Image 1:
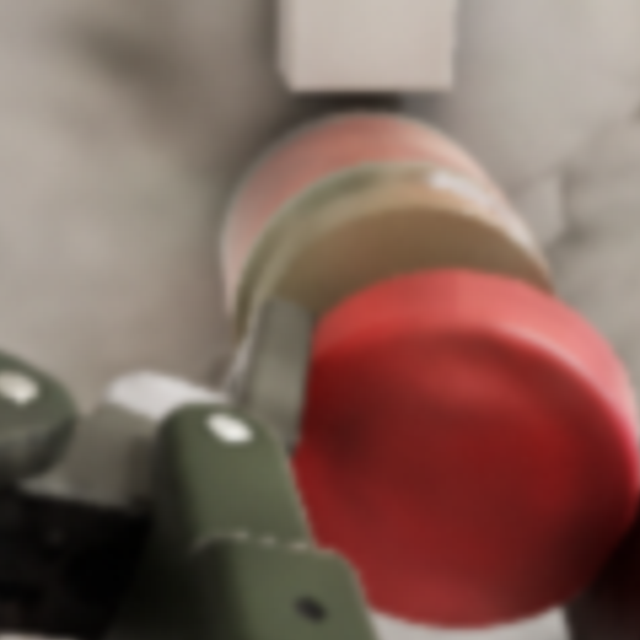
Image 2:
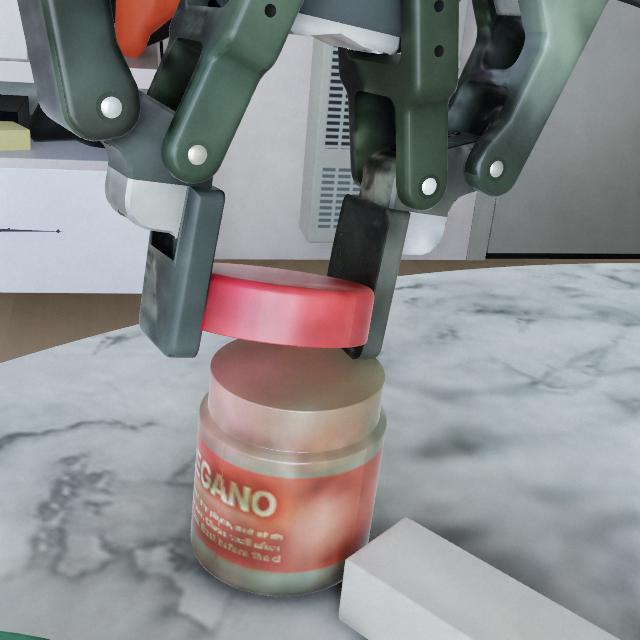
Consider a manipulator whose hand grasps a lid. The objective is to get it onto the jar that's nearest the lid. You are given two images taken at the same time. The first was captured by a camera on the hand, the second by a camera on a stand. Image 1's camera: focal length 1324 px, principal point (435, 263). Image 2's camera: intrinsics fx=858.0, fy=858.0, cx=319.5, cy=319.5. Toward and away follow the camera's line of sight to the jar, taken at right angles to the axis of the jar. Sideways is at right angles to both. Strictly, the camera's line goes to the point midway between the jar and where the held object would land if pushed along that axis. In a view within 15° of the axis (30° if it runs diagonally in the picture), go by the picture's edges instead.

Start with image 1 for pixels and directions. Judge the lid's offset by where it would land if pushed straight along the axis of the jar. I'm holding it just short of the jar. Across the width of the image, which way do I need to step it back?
To the left.

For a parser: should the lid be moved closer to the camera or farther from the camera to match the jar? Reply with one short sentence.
It should be moved closer to the camera.

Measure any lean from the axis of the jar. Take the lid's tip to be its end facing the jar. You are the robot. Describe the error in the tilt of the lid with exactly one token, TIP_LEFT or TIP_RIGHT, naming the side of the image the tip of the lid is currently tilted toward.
TIP_RIGHT

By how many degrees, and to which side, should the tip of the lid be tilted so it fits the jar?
17° to the left

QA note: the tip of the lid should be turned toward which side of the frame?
Left
